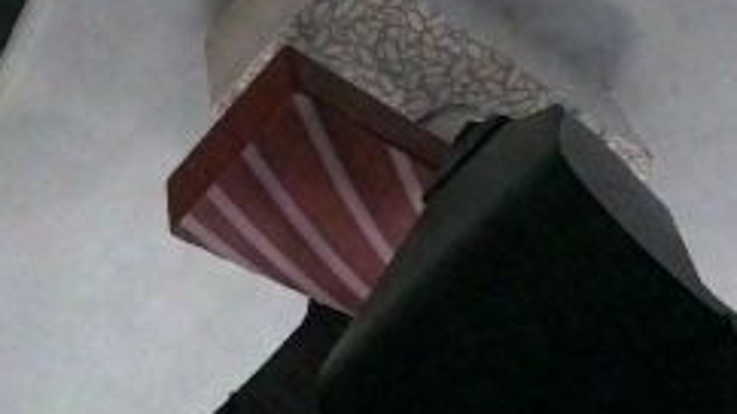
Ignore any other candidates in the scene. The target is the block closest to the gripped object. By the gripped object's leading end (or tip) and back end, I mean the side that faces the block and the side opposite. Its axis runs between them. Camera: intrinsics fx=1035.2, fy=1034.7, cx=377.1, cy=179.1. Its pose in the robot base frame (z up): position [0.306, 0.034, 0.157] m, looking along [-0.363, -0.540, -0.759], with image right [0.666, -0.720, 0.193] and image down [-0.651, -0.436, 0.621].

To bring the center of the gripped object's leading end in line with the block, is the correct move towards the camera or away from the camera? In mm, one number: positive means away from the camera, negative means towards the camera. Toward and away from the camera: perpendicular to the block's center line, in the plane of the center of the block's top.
7.8
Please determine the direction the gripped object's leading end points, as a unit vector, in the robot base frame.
[0.01, 0.03, -1.00]
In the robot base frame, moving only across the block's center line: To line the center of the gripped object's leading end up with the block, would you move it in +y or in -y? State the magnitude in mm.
-y, 9.6 mm
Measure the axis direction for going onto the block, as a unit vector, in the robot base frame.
[0.00, 0.00, -1.00]
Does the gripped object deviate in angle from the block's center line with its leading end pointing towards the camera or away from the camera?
Towards
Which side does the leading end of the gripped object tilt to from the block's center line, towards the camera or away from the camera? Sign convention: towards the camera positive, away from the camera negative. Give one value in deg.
2
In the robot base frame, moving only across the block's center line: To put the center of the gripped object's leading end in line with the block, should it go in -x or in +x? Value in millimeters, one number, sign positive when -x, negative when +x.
-1.2
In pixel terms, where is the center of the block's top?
(451, 149)
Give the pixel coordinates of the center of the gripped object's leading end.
(444, 235)
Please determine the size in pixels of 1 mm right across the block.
6.2
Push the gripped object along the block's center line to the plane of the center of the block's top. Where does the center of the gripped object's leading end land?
(404, 126)
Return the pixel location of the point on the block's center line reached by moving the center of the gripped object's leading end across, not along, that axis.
(496, 258)
